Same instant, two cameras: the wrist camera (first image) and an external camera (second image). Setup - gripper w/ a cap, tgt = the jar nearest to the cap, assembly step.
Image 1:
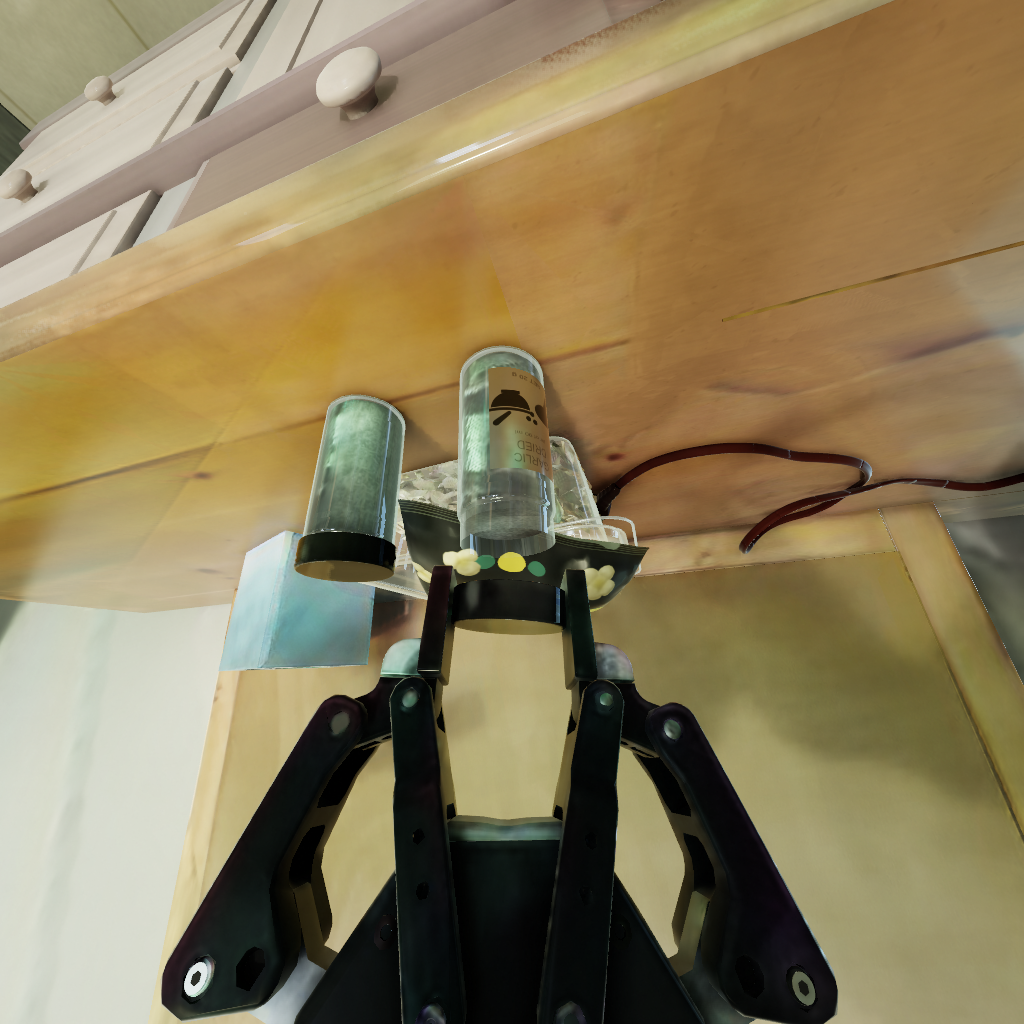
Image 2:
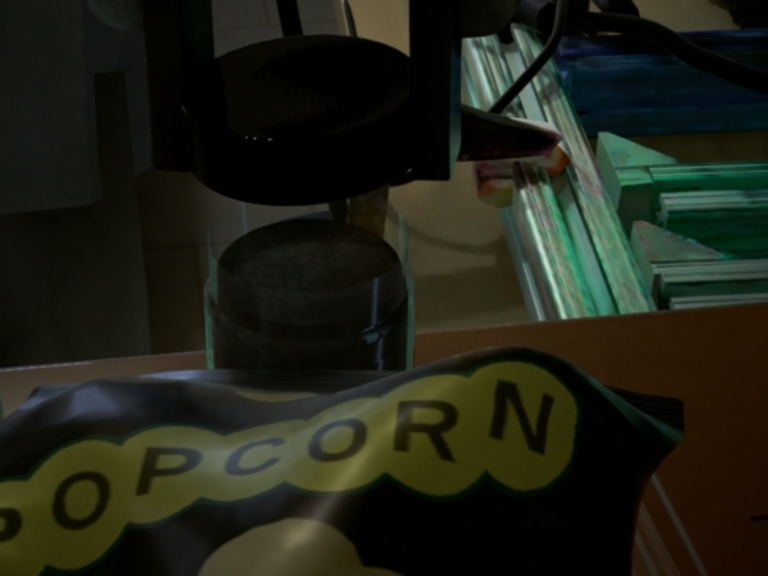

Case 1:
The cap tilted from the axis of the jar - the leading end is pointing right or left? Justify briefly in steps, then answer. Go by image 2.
Leading end at (307, 146)
10 mm back along its center line: (302, 98)
If it were straight, that would be at (306, 99)
The difference has a component of 4.3 px left
At about 5.46 px/mm, that's 4.3 / 5.46 = 0.8 mm
Its rear end leans asin(0.8 / 10) = 5° that way, so its leading end points right
Final answer: Right
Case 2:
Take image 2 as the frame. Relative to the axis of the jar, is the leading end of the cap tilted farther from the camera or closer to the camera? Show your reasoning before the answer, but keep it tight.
Leading end at (307, 146)
10 mm back along its center line: (302, 98)
If it were straight, that would be at (306, 99)
The difference has a component of 1.3 px farther from the camera
At about 2.68 px/mm, that's 1.3 / 2.68 = 0.5 mm
Its rear end leans asin(0.5 / 10) = 3° that way, so its leading end points closer to the camera
Final answer: Closer
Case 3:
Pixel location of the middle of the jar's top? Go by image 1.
(507, 525)
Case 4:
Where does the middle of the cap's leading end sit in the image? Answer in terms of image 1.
(510, 593)
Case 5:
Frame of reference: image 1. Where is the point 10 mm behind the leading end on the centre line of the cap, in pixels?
(508, 619)
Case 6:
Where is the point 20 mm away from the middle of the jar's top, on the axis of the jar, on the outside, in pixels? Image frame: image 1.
(508, 572)
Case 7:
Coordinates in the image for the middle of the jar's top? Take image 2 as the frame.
(309, 269)
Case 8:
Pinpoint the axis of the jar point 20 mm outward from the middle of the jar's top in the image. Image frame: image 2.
(307, 183)
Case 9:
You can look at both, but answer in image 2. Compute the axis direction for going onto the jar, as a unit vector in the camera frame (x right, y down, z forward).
[-0.01, 0.81, 0.58]
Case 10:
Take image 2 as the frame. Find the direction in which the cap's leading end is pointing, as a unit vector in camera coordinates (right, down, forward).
[0.07, 0.84, 0.54]
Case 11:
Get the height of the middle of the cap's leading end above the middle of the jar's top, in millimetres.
28.3 mm
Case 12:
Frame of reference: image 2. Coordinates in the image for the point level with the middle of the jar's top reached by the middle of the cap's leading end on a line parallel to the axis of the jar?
(309, 271)
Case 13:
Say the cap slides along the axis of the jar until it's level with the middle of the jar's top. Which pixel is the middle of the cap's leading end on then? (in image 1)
(507, 526)
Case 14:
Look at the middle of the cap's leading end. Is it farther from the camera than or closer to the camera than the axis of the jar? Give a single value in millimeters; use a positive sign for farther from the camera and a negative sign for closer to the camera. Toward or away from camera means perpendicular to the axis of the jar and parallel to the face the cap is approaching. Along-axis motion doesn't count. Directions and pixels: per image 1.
0.5
